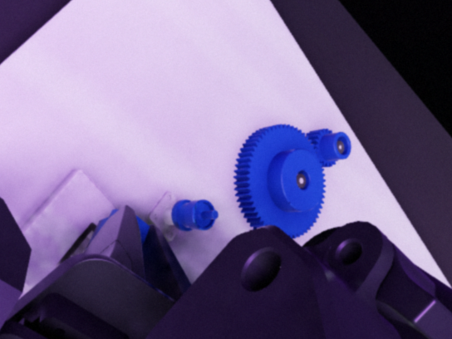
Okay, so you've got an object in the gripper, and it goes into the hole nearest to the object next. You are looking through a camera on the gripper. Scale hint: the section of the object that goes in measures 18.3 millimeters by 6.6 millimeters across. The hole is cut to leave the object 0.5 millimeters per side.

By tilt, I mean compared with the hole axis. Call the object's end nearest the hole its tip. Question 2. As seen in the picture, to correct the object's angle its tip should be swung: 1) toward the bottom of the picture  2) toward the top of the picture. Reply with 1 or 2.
2
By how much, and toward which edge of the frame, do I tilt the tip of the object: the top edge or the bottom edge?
11° toward the top edge
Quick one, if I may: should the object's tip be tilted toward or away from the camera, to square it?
Away
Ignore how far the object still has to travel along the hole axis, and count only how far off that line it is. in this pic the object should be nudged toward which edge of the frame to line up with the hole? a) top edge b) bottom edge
b
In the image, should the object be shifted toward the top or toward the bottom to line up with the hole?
Toward the bottom
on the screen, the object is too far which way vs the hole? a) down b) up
b
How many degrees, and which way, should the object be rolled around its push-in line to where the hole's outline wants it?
9° clockwise.
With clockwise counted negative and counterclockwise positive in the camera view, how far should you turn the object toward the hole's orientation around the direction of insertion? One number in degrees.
-9°
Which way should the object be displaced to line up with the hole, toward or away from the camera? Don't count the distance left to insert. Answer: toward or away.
away
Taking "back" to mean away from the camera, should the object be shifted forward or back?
back
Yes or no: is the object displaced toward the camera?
Yes
